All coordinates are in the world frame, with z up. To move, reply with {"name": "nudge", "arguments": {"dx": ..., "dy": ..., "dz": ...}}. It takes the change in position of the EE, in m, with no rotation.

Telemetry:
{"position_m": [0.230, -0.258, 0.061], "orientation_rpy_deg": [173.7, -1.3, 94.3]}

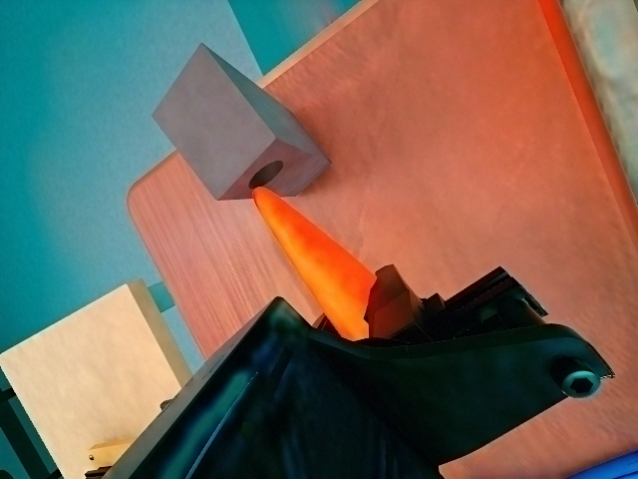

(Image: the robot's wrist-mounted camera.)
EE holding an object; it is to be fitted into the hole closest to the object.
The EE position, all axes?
[0.230, -0.258, 0.061]
